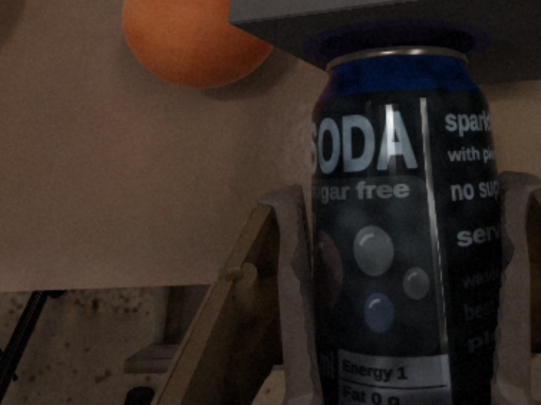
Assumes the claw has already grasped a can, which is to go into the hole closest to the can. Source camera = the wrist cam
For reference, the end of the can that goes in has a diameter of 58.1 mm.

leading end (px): x=396, y=62
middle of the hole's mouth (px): x=396, y=48
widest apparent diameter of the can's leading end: 140 px
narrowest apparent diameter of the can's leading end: 30 px
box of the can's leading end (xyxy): [326, 45, 466, 76]
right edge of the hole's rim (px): x=475, y=45
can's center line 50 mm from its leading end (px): x=405, y=204
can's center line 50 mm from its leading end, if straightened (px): x=403, y=204
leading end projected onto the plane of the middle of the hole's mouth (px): x=396, y=51
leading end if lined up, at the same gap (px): x=397, y=59

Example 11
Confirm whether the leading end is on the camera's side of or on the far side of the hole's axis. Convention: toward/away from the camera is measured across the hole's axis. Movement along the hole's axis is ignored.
far side

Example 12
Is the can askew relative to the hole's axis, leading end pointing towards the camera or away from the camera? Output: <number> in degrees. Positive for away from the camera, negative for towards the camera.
-0.8

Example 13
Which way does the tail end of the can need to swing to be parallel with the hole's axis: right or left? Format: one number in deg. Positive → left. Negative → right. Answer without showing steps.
1.0

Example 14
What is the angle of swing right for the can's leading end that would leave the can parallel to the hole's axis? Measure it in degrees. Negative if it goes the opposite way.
1.0
